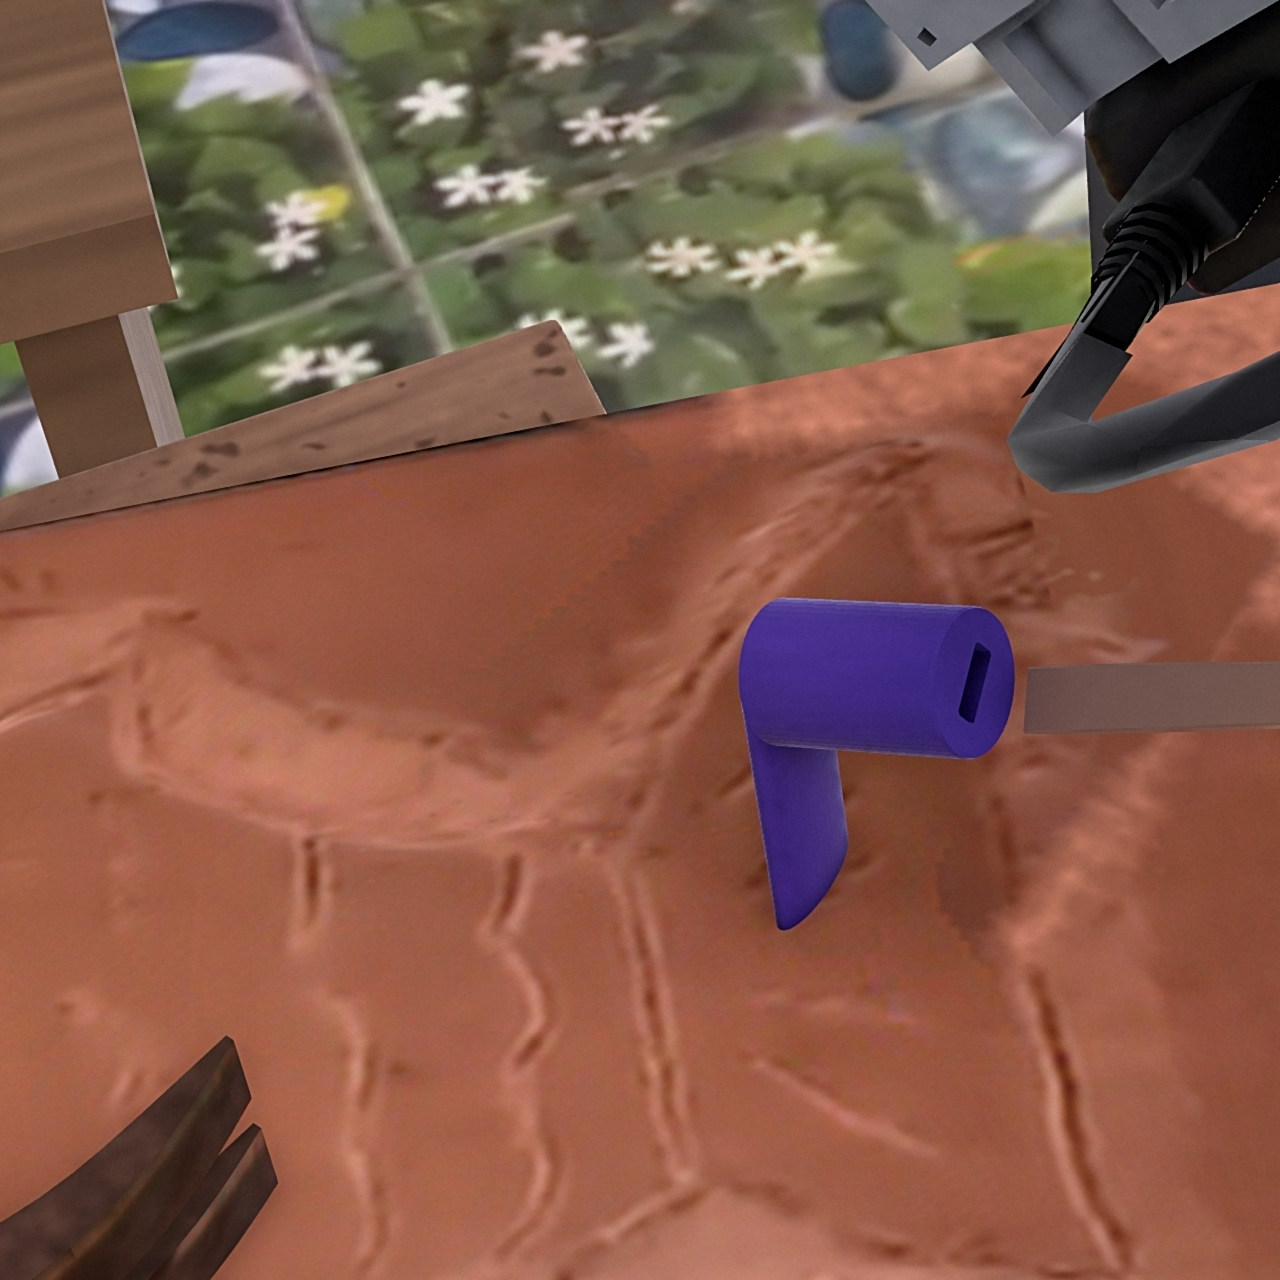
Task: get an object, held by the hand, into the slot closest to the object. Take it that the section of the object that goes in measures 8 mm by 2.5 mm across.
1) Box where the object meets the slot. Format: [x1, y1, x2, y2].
[870, 480, 1240, 850]
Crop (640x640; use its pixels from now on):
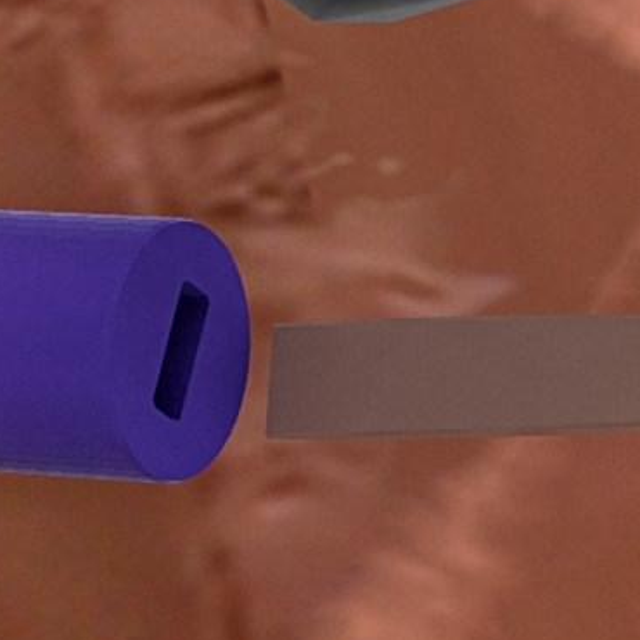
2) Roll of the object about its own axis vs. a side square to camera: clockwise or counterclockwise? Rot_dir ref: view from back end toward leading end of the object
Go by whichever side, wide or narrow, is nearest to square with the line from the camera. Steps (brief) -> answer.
Across its leading end, its midline runs from x=267, y=438 to x=276, y=323
Square to the camera, that would run from x=273, y=439 to x=270, y=322
So it's rolled about 9° clockwise
Final answer: clockwise
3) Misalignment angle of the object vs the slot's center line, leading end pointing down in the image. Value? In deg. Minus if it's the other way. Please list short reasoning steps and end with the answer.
Leading end at x=271, y=381
20 mm back along its center line: x=521, y=376
If it were straight, that would be at x=528, y=396
The difference has a component of 20.4 px up in the image
At about 15.01 px/mm, that's 20.4 / 15.01 = 1.4 mm
Its back end leans asin(1.4 / 20) = 4° that way, so its leading end points down in the image
Final answer: 4
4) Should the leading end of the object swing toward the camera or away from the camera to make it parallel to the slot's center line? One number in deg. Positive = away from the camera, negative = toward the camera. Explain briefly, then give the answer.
If it were straight, the object would be seen about 59° from end-on
It's seen about 56° from end-on
Its back end leans 59 - 56 = 3° toward the camera, so its leading end points away from the camera
Final answer: -3
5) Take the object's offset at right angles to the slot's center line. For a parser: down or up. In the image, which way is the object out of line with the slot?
down
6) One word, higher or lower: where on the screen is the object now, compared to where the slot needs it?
lower
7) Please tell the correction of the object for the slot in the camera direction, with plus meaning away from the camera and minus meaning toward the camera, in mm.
-7.6 mm
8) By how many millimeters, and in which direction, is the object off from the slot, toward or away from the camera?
7.6 mm away from the camera
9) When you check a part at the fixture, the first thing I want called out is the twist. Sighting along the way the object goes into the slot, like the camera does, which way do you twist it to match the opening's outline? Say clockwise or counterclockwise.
clockwise
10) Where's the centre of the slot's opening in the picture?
x=181, y=351
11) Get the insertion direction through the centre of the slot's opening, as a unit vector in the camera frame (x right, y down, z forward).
[-0.79, -0.04, 0.61]
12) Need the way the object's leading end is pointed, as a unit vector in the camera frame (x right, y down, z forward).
[-0.76, 0.03, 0.65]
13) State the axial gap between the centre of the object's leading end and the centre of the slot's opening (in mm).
2.6 mm
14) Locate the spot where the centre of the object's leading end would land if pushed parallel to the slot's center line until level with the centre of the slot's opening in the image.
x=239, y=379
